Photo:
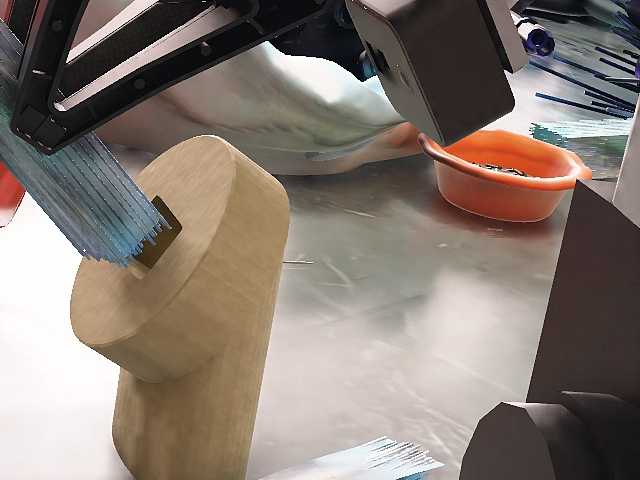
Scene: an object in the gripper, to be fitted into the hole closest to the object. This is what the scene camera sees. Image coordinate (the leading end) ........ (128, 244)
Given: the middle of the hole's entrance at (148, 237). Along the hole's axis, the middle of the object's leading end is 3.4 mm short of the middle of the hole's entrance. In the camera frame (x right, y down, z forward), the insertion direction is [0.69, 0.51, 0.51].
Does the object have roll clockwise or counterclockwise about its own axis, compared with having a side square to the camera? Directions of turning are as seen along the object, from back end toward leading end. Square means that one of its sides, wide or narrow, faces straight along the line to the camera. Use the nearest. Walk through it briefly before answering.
Across its leading end, its midline runs from (108, 267) to (148, 222)
Square to the camera, that would run from (104, 264) to (153, 224)
So it's rolled about 19° counterclockwise
Answer: counterclockwise

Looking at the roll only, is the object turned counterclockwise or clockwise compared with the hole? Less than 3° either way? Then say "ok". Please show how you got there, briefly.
Across its leading end, its midline runs from (108, 267) to (148, 222)
Matched to the hole, that would run from (103, 264) to (153, 225)
So it's rolled about 21° counterclockwise
Answer: counterclockwise

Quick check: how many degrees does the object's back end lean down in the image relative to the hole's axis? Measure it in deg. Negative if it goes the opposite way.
-15

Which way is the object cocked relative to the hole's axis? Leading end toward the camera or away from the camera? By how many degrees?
away, 2°

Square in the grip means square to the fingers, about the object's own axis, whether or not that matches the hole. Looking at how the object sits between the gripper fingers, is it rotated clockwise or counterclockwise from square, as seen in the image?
Counterclockwise

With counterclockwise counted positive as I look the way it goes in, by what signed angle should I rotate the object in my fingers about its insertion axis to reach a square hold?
-23°
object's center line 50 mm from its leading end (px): (17, 110)
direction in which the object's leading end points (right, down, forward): [0.51, 0.69, 0.51]
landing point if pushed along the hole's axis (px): (138, 250)
